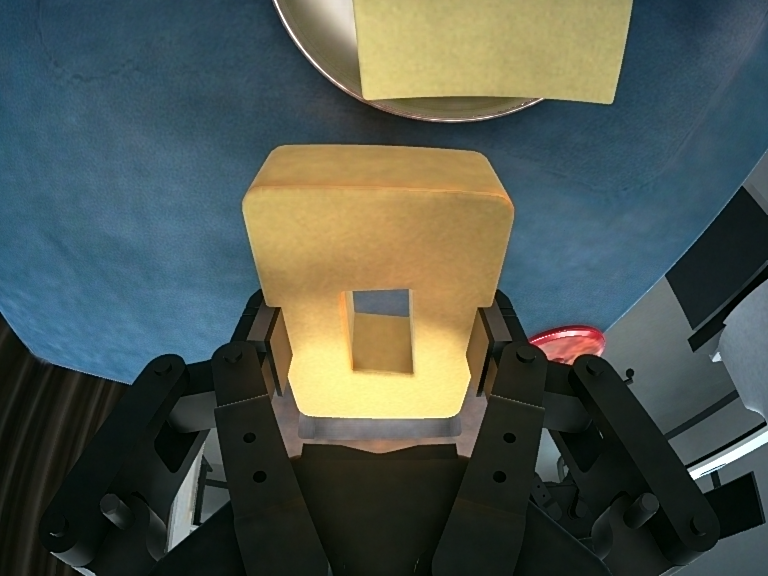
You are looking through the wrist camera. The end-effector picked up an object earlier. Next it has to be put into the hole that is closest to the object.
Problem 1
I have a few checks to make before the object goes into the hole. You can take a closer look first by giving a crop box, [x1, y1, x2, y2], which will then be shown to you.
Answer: [140, 90, 550, 500]
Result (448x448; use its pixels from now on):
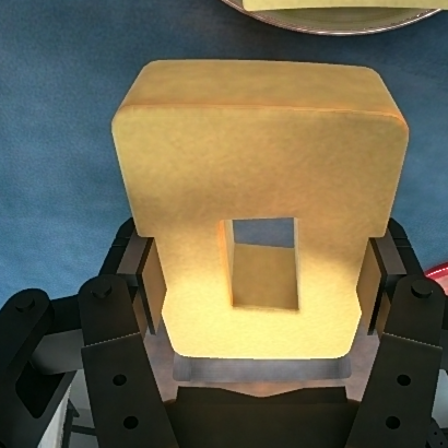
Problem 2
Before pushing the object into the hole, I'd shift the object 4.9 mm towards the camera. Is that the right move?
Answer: No. Tilt the object's tail end 5° left and 7° towards the camera, pivoting on its leading end. Then make that move, and push it straight in.
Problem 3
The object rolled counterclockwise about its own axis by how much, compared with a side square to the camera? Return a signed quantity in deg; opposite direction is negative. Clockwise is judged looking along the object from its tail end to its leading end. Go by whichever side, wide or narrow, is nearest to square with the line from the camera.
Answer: +2
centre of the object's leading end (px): (259, 327)
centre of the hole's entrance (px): (261, 343)
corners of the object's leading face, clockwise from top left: (187, 295), (331, 298), (339, 360), (179, 357)
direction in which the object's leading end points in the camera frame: [-0.04, 0.74, 0.67]
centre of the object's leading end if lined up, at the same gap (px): (260, 338)
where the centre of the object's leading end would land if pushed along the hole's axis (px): (260, 332)
